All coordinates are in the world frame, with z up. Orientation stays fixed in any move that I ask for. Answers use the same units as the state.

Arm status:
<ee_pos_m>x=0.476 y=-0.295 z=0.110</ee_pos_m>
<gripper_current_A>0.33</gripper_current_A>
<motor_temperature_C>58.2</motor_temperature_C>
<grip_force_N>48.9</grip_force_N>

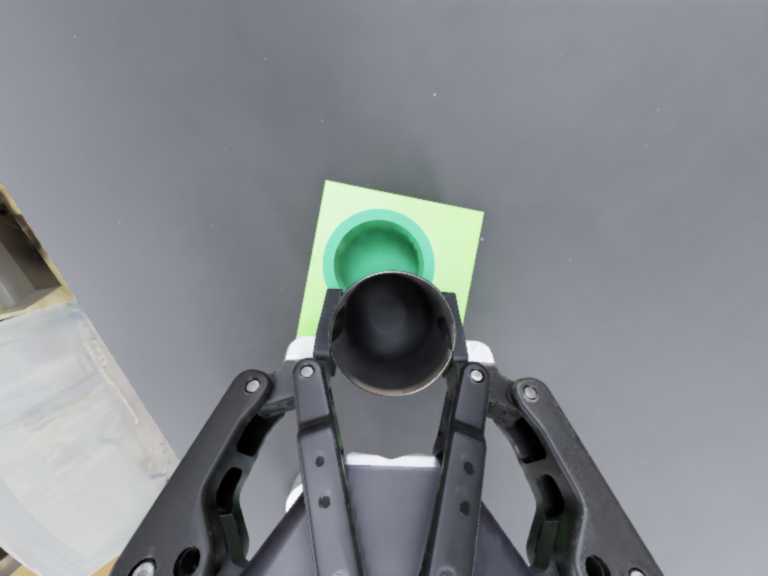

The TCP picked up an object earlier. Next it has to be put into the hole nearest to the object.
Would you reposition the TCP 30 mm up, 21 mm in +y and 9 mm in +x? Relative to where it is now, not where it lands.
x=0.009 y=0.021 z=0.030
